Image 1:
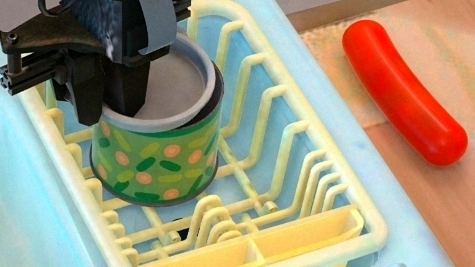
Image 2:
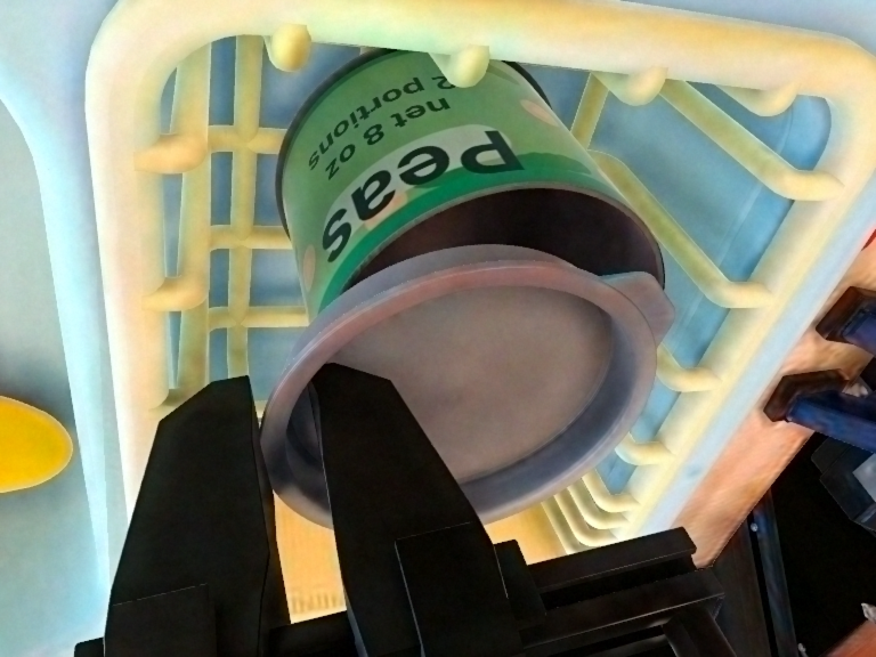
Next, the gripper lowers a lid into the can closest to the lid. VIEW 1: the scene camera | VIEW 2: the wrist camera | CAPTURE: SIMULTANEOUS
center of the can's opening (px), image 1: x=159, y=84
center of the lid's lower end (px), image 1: x=146, y=88
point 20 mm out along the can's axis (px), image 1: x=162, y=55
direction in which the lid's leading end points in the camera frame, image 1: [-0.09, 0.66, 0.74]
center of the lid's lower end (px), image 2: x=451, y=380
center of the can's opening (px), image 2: x=497, y=338
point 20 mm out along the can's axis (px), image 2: x=538, y=423
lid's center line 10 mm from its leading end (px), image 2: x=467, y=425
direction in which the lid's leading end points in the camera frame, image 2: [-0.25, -0.68, 0.69]
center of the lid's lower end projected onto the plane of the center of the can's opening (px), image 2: x=442, y=360
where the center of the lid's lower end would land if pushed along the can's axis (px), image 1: x=146, y=95
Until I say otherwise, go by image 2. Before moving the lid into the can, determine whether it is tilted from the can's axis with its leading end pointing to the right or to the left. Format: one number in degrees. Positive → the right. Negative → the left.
1
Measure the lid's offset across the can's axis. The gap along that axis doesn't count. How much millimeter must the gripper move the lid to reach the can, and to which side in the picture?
10.4 mm to the right
